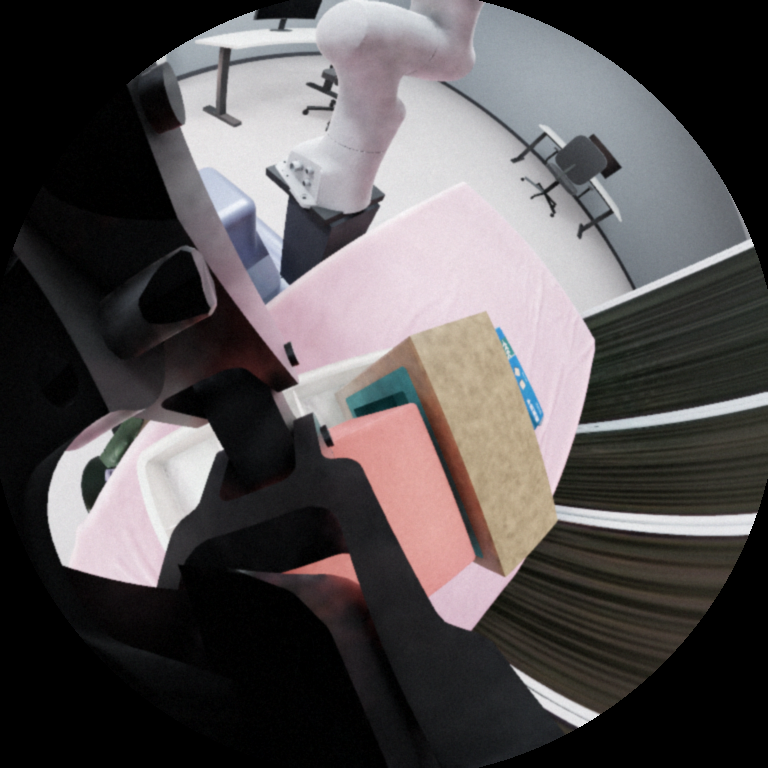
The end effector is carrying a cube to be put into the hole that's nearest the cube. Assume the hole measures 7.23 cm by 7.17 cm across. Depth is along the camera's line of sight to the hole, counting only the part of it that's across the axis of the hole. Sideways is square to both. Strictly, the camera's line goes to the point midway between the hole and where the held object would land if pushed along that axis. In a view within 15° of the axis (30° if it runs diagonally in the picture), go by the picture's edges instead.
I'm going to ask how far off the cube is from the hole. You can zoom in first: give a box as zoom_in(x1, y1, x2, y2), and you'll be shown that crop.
zoom_in(270, 300, 640, 670)
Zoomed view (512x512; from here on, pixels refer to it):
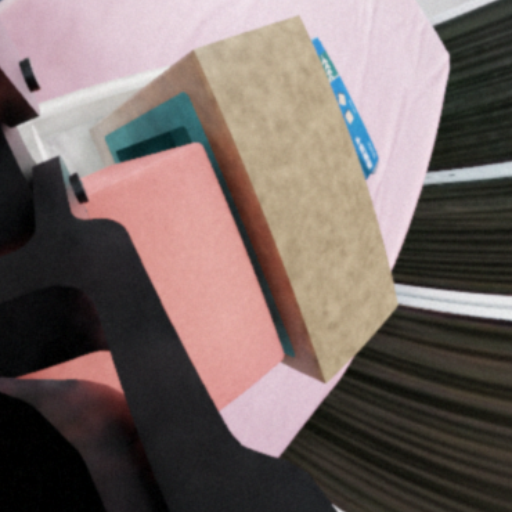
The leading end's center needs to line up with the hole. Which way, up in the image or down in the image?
Up
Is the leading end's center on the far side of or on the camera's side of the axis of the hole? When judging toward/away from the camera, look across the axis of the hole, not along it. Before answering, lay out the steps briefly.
Leading end at [186, 248], hole at [180, 229]
Gap along the axis ≈ 5.5 mm
Pushed straight in, it lands at [199, 240]
Its miss has a component of 10.7 px towards the camera
Scale that way ≈ 0.98 px/mm
Offset = 10.7 / 0.98 = 10.9 mm
So: Camera's side
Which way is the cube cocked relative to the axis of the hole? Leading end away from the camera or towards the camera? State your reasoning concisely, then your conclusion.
If it were straight, the cube would be seen about 71° from end-on
It's seen about 67° from end-on
Its back end leans 71 - 67 = 4° towards the camera, so its leading end points away from the camera
So: Away
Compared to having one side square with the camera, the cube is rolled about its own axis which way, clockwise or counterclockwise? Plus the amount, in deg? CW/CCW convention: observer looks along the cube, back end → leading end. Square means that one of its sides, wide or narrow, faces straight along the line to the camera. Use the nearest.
Clockwise, 20 deg
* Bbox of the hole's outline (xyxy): [115, 125, 272, 333]
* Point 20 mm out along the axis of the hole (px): [134, 255]
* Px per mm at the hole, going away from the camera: 0.9
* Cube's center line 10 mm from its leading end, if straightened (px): [161, 263]
